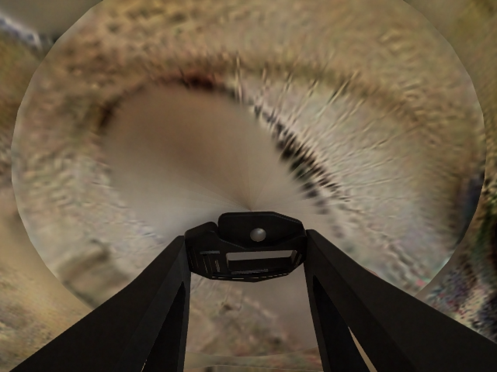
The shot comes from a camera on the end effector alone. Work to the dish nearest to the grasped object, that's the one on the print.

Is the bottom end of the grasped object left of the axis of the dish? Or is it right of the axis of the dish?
left

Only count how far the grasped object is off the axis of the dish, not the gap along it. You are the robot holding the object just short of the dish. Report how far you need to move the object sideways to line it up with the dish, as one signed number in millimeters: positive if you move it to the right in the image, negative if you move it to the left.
+1 mm

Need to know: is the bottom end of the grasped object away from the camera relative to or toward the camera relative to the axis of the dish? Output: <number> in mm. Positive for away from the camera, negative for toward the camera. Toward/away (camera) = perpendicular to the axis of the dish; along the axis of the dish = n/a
7

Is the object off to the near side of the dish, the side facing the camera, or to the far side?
far
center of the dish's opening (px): [249, 224]
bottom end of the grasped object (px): [246, 243]
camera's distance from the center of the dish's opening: 11.4 cm
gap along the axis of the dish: 2 mm
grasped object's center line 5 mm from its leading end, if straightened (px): [247, 254]
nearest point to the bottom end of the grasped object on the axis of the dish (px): [249, 227]
